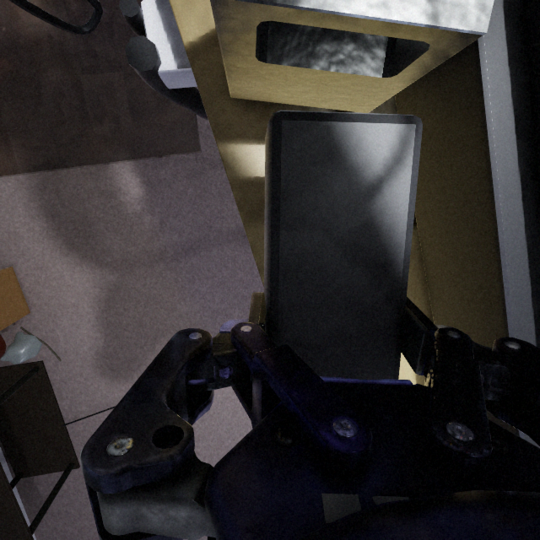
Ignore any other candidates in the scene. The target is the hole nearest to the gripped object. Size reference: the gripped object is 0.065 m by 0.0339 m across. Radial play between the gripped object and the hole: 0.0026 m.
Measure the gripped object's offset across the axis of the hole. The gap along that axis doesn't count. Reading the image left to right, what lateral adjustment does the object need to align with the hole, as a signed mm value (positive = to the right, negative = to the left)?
-5.2 mm
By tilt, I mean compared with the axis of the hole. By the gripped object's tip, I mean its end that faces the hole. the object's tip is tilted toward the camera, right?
no
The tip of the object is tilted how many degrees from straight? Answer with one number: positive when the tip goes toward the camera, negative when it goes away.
-3°
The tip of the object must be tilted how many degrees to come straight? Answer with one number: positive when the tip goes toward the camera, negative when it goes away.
+3°
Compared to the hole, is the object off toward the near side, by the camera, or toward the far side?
Toward the near side, 3.0 mm.
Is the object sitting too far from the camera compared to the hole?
No
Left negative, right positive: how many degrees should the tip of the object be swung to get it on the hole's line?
5°
